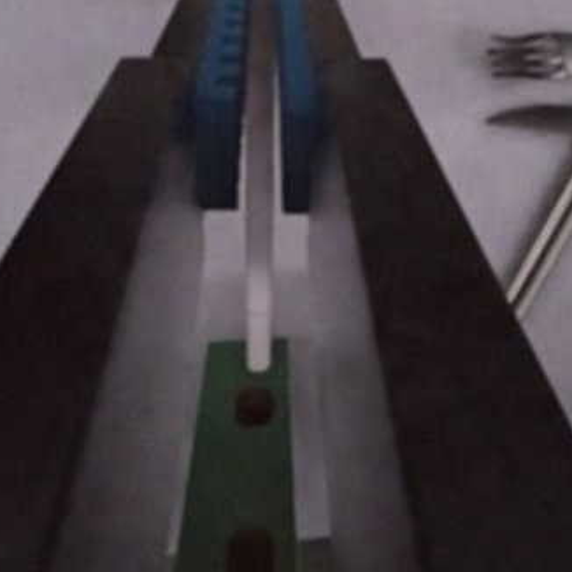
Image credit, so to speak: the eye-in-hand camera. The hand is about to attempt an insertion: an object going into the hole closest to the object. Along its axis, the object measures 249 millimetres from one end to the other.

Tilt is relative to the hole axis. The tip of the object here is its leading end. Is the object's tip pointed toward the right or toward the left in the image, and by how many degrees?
Toward the left, 2.8°

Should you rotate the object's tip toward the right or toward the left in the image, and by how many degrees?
Toward the right, 2.8°

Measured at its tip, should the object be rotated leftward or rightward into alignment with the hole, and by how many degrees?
Rightward, 2.8°

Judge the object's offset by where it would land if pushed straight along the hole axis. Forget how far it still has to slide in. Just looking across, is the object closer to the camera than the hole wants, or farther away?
closer

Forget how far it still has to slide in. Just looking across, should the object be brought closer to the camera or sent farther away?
farther away

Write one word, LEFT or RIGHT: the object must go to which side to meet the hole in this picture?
LEFT

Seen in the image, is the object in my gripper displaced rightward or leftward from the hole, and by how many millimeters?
Rightward, 2 mm

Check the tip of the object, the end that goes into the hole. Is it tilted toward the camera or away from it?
Away from it

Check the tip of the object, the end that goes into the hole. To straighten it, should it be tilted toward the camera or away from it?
Toward the camera
